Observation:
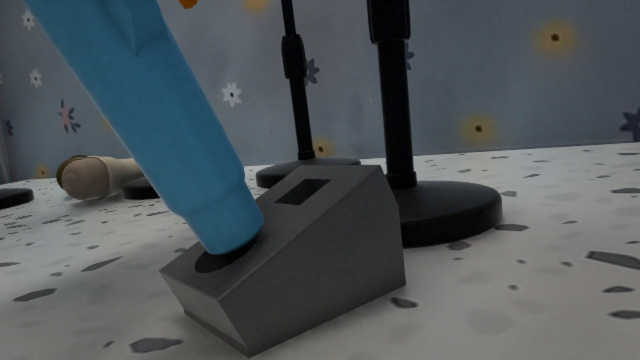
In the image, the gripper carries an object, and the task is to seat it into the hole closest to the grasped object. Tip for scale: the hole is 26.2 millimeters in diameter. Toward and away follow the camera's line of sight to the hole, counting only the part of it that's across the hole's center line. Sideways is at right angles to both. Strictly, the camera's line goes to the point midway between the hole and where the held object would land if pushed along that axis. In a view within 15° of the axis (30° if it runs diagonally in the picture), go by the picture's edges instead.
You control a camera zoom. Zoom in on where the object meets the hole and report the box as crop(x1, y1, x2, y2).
crop(60, 0, 410, 350)
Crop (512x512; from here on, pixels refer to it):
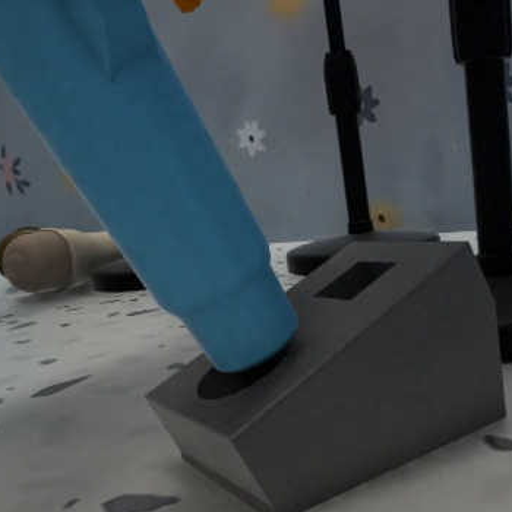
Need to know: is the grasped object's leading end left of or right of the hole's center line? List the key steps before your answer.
Leading end at (259, 346), hole at (244, 365)
Gap along the axis ≈ 3.6 mm
Pushed straight in, it lands at (266, 358)
Its miss has a component of 22.7 px right
Scale that way ≈ 4.16 px/mm
Offset = 22.7 / 4.16 = 5.5 mm
Final answer: right
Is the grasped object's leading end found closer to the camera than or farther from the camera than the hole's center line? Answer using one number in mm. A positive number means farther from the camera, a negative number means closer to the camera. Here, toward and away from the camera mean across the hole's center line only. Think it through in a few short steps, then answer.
Leading end at (259, 346), hole at (244, 365)
Gap along the axis ≈ 3.6 mm
Pushed straight in, it lands at (266, 358)
Its miss has a component of 5.8 px closer to the camera
Scale that way ≈ 1.49 px/mm
Offset = 5.8 / 1.49 = 3.9 mm
Final answer: -3.9
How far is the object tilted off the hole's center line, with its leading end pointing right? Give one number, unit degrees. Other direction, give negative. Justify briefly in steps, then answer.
Leading end at (259, 346)
50 mm back along its center line: (147, 165)
If it were straight, that would be at (152, 162)
The difference has a component of 5.1 px left
At about 4.66 px/mm, that's 5.1 / 4.66 = 1.1 mm
Its back end leans asin(1.1 / 50) = 1° that way, so its leading end points right
Final answer: 1
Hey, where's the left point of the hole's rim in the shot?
(197, 393)
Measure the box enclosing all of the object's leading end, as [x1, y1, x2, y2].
[218, 318, 301, 376]
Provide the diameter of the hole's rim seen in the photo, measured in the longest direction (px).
108
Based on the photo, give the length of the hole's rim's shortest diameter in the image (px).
39
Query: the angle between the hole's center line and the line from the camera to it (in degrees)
69
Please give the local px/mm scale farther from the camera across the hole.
1.5
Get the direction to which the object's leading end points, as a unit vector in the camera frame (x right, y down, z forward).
[0.44, 0.84, 0.34]
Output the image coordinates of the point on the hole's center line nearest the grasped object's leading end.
(237, 353)
